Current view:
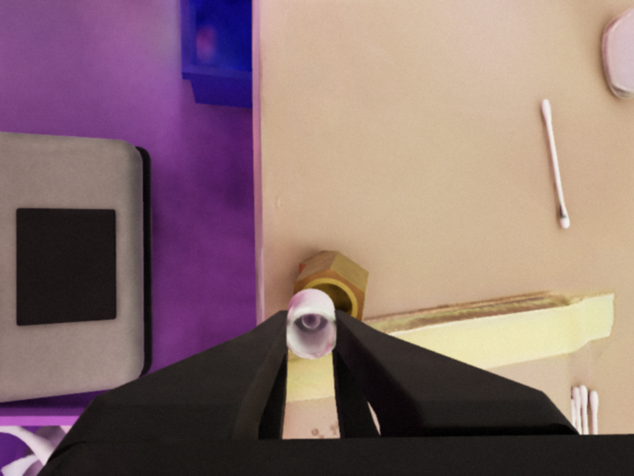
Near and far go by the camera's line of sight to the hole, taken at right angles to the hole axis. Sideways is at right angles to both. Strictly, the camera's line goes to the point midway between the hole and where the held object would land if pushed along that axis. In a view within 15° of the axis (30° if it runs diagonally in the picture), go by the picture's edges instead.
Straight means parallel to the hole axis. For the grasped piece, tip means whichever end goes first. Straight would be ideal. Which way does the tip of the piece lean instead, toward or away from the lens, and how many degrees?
Away from the lens, 7.2°

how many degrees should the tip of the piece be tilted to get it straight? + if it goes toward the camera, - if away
+7.2°

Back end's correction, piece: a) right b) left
b

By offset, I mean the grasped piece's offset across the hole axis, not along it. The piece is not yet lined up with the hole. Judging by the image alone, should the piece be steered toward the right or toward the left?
Toward the right

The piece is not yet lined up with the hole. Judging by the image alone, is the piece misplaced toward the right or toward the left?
Toward the left

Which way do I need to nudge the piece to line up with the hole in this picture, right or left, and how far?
Right, 4.6 mm
